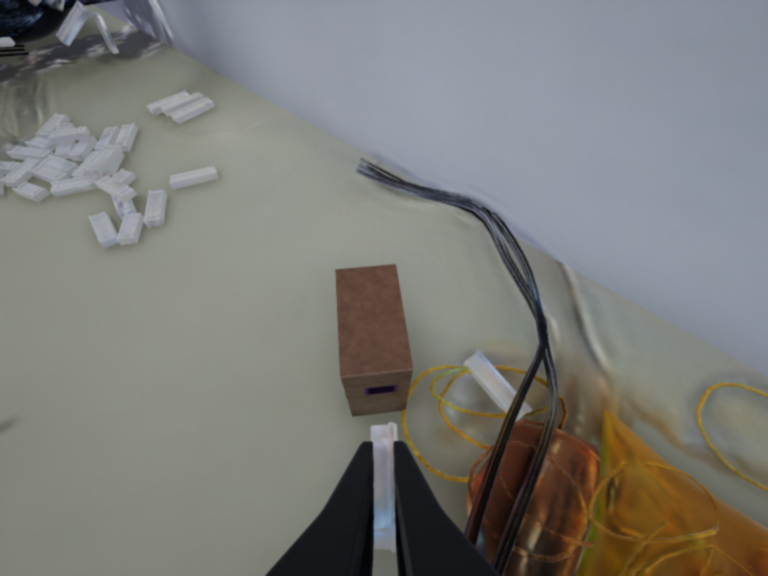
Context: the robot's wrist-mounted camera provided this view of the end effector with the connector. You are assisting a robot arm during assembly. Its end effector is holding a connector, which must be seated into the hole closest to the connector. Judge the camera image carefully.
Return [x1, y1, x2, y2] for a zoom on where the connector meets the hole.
[280, 330, 510, 560]
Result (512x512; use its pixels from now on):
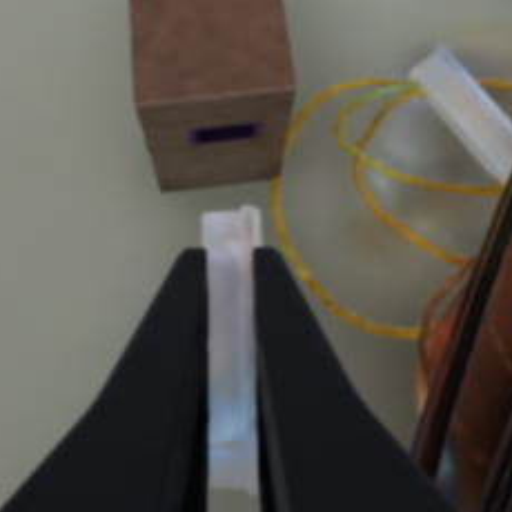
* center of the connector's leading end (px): (230, 208)
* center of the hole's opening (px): (225, 133)
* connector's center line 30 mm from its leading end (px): (234, 472)
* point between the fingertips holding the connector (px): (230, 285)
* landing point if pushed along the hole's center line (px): (222, 134)
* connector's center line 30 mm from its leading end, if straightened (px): (258, 472)
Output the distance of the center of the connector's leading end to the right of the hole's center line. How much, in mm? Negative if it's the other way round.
0
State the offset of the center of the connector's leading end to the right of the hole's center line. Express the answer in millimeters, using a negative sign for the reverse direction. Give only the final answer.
0
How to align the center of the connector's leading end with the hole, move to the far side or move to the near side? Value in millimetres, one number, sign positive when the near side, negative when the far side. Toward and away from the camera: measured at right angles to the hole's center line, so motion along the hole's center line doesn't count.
0
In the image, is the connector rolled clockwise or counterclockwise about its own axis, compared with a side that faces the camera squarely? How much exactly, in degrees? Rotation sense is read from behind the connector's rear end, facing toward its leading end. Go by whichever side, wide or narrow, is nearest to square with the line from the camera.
counterclockwise, 18°
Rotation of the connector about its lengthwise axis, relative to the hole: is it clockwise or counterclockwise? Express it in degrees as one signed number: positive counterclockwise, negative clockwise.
+18
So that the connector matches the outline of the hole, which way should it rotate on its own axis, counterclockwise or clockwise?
clockwise
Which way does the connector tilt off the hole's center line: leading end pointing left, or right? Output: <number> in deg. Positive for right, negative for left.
+5
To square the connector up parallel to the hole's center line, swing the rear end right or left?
right
